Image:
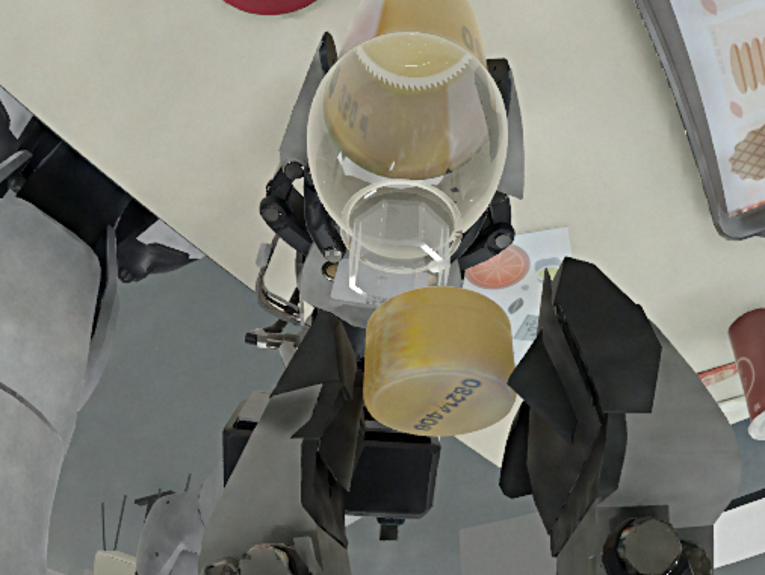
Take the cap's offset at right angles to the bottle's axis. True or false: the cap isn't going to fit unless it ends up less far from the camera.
False
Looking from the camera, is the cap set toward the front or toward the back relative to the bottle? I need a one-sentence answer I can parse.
It is set toward the front.
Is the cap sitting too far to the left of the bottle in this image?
No
